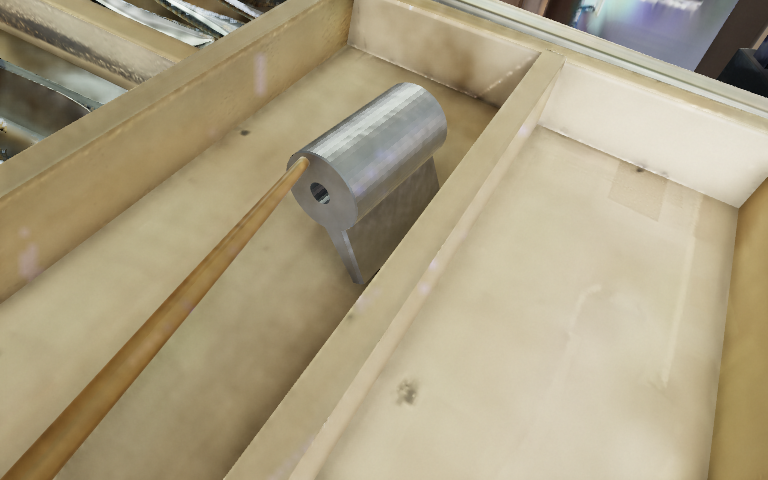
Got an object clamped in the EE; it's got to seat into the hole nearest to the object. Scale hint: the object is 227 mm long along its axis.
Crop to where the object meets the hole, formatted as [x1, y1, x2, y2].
[220, 90, 370, 240]
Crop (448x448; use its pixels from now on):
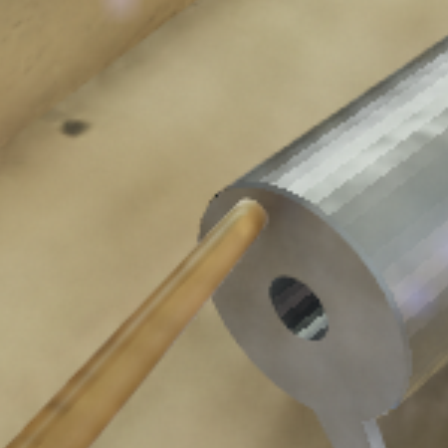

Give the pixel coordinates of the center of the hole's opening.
(298, 308)

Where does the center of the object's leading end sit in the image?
(253, 213)

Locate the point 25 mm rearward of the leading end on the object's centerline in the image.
(88, 401)

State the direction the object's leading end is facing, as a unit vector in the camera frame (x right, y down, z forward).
[0.45, -0.69, 0.57]

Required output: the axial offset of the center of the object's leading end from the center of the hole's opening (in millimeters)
0.9 mm

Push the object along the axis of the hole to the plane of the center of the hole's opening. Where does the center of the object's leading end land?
(260, 208)

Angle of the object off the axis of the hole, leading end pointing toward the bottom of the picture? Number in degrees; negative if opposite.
-11

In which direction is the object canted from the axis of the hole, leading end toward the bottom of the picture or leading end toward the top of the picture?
up

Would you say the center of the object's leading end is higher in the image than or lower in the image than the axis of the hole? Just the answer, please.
higher

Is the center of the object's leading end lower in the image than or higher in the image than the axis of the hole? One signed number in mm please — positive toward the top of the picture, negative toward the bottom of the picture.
9.3

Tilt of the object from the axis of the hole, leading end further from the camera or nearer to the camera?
further

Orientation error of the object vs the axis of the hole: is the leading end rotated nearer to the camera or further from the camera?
further

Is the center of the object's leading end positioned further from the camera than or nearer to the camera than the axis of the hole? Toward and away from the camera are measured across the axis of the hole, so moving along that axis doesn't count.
nearer
